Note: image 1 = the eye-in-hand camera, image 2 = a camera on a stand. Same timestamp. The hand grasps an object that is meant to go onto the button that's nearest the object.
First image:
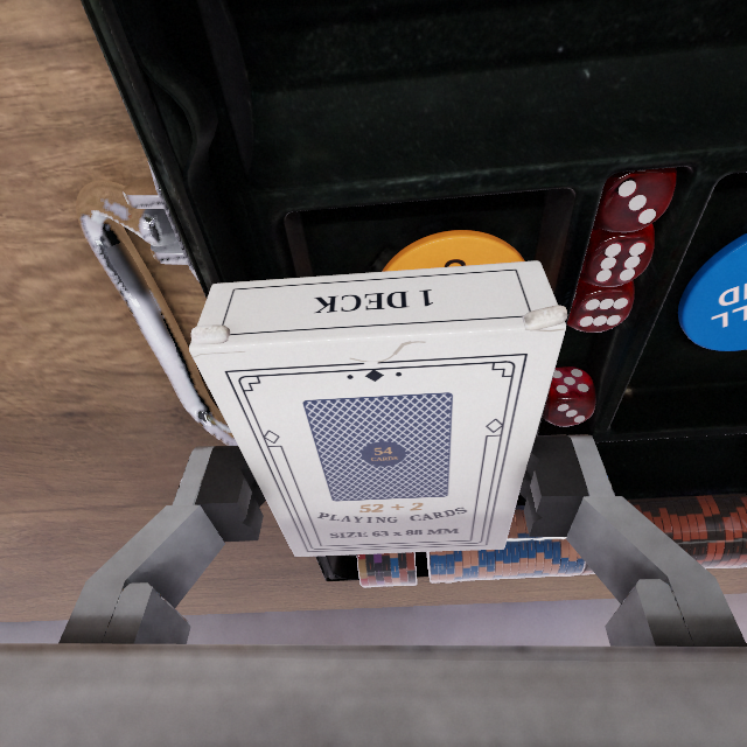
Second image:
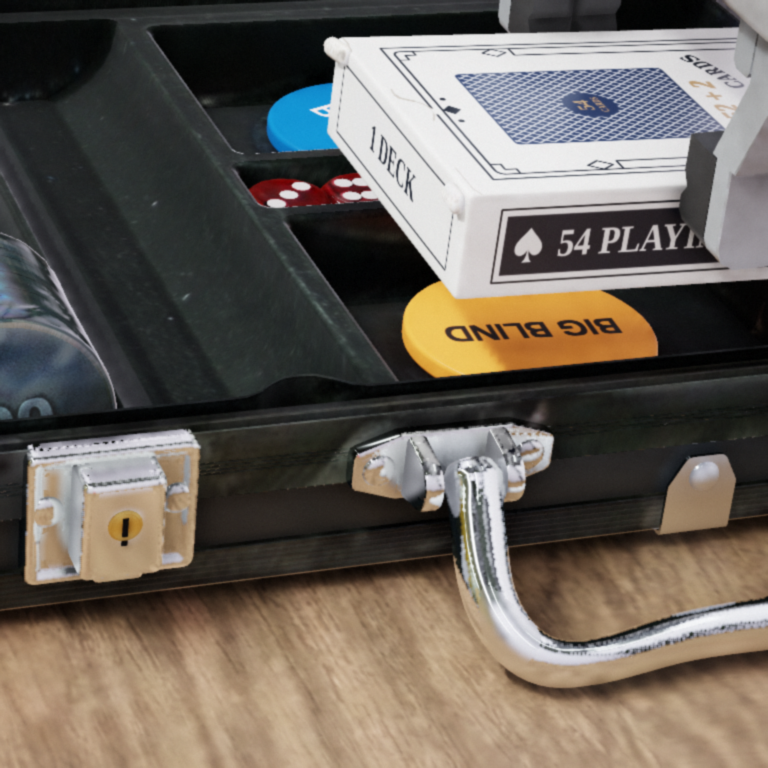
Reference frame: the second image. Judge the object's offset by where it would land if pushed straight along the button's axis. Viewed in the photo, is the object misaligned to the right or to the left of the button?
Right
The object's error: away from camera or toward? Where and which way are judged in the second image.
Toward the camera.
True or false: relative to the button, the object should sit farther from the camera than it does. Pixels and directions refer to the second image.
True
